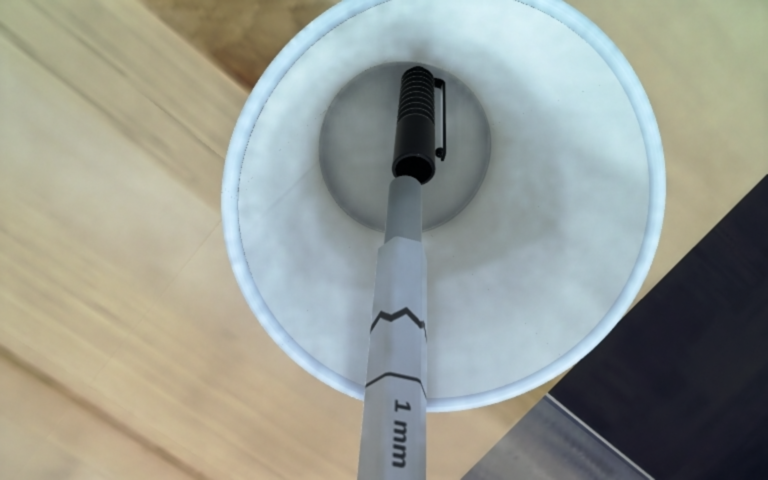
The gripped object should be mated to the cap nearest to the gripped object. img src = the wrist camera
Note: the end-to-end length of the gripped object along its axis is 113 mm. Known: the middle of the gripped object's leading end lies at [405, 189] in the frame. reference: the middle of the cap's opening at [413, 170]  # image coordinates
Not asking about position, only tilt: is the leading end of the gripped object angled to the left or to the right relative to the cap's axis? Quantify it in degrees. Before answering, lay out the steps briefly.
Leading end at [405, 189]
50 mm back along its center line: [398, 331]
If it were straight, that would be at [395, 352]
The difference has a component of 2.0 px to the right
At about 4.91 px/mm, that's 2.0 / 4.91 = 0.4 mm
Its back end leans asin(0.4 / 50) = 0° that way
So: 0 deg
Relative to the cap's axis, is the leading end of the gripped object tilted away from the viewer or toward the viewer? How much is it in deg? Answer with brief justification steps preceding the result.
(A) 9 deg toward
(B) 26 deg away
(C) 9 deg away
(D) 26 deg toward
If it were straight, the gripped object would be seen about 43° from end-on
It's seen about 34° from end-on
Its back end leans 43 - 34 = 9° toward the viewer, so its leading end points away from the viewer
So: C
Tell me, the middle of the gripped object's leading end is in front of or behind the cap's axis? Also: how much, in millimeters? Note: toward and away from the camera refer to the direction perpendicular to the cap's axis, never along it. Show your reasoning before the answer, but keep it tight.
Leading end at [405, 189], cap at [413, 170]
Gap along the axis ≈ 11.8 mm
Pushed straight in, it lands at [407, 161]
Its miss has a component of 9.0 px toward the viewer
Scale that way ≈ 2.74 px/mm
Offset = 9.0 / 2.74 = 3.3 mm
So: 3.3 mm in front
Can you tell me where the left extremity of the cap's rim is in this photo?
[395, 169]
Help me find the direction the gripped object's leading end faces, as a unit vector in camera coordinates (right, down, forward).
[0.05, -0.63, 0.77]
